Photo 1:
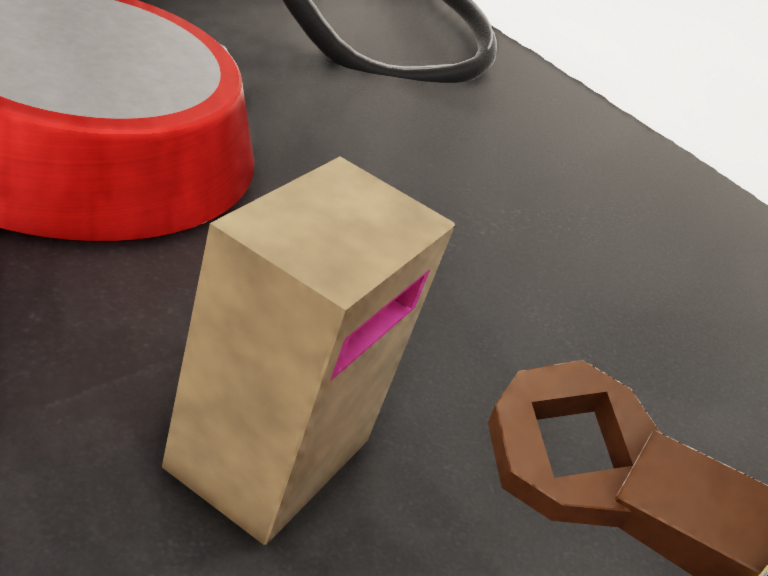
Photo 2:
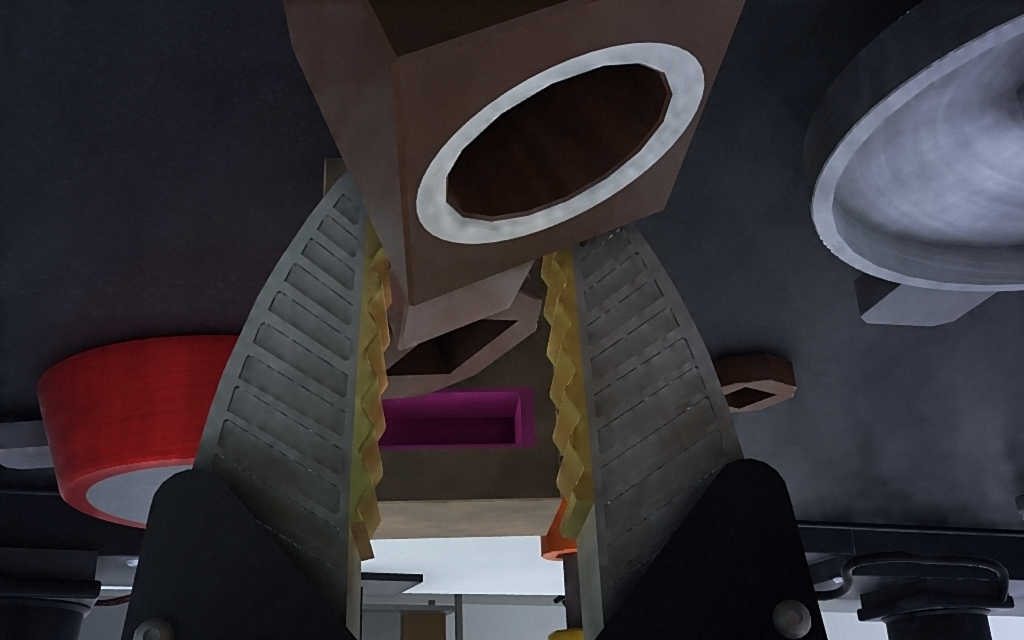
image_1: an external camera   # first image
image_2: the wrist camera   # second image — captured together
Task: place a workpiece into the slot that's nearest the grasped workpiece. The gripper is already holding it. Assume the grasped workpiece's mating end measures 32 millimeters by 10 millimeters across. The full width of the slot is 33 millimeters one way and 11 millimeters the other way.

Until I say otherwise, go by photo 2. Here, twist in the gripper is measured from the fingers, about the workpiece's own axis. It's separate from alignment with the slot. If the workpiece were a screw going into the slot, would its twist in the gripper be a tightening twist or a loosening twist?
It would be a loosening twist of 22 degrees.
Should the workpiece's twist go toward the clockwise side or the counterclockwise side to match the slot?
clockwise
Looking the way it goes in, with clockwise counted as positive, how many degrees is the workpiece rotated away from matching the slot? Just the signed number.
-22
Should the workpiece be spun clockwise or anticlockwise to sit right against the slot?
clockwise
